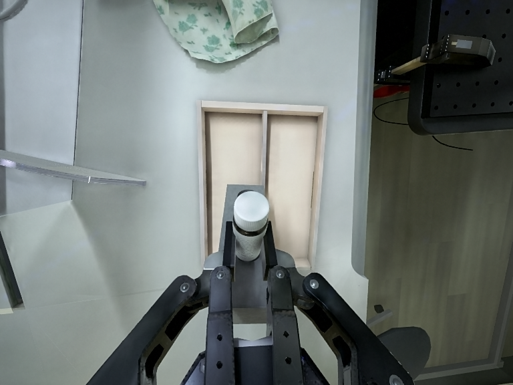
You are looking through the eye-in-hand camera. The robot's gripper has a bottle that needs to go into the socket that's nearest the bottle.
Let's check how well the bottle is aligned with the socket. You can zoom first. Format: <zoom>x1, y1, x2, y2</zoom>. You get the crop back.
<zoom>160, 140, 310, 290</zoom>
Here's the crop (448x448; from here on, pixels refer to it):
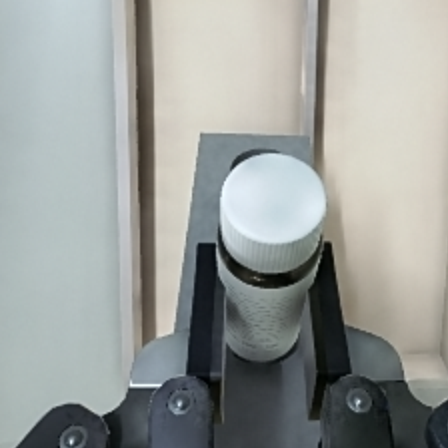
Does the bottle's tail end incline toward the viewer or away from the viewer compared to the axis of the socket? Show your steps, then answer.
Leading end at (260, 324)
50 mm back along its center line: (268, 255)
If it were straight, that would be at (267, 216)
The difference has a component of 35.8 px toward the viewer
At about 3.18 px/mm, that's 35.8 / 3.18 = 11.3 mm
Its tail end leans asin(11.3 / 50) = 13° that way, so its leading end points away from the viewer
Answer: toward
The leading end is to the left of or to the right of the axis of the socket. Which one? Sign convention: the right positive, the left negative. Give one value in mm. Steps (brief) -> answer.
Leading end at (260, 324), socket at (262, 325)
Gap along the axis ≈ 3.7 mm
Pushed straight in, it lands at (260, 331)
Its miss has a component of 1.9 px to the left
Scale that way ≈ 3.2 px/mm
Offset = 1.9 / 3.2 = 0.6 mm
Answer: -0.6
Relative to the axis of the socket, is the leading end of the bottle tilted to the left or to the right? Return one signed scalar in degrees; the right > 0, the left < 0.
-1
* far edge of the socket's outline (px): (264, 289)
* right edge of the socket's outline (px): (304, 327)
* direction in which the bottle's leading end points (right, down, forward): [-0.07, 0.57, 0.82]
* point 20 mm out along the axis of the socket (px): (264, 288)
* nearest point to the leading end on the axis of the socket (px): (262, 319)
